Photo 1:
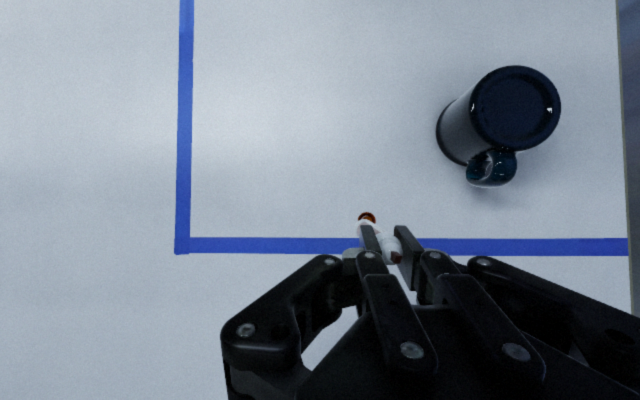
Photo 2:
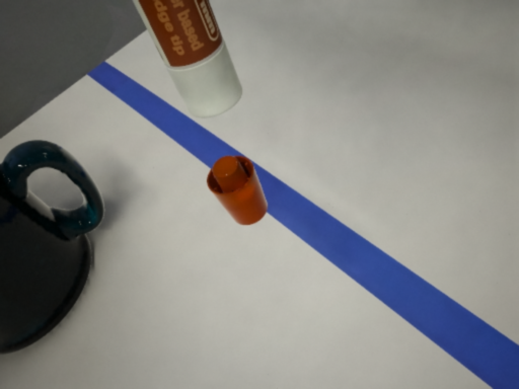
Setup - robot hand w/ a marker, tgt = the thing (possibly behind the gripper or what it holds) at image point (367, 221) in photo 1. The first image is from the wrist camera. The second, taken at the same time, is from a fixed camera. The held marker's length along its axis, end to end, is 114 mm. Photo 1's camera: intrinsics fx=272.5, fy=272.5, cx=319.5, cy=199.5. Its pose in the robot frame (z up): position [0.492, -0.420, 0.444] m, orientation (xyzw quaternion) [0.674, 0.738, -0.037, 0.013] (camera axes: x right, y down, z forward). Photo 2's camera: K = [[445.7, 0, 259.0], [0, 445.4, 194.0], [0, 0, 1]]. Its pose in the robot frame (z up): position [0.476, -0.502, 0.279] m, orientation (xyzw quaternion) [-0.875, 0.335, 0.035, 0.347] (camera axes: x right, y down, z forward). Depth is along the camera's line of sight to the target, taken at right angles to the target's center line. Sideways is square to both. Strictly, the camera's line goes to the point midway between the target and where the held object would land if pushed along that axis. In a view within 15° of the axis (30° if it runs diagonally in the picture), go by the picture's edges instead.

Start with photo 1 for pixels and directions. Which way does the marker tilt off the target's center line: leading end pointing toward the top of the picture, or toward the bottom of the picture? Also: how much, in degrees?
Up, 4°
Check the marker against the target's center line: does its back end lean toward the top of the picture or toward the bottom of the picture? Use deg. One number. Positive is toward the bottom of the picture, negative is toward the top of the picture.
4
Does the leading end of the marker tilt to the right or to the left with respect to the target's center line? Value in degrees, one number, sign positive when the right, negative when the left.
-3
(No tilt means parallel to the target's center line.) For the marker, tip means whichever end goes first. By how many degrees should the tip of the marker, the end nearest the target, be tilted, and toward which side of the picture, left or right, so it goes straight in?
3° to the right
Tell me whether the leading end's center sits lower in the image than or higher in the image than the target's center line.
Lower
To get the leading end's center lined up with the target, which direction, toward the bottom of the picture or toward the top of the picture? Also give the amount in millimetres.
Up, 6 mm
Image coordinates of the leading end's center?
(364,228)
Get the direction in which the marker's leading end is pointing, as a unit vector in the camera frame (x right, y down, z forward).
[0.02, -0.03, 1.00]
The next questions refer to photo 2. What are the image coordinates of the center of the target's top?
(224,165)
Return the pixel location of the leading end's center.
(215,99)
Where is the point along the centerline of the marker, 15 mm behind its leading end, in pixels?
(195,55)
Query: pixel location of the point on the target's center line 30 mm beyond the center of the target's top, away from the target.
(189,102)
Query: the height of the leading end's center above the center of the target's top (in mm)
30 mm
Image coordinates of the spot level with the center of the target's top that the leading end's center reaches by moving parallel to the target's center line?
(246,162)
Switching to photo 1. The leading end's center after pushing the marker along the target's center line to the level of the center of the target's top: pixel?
(361,226)
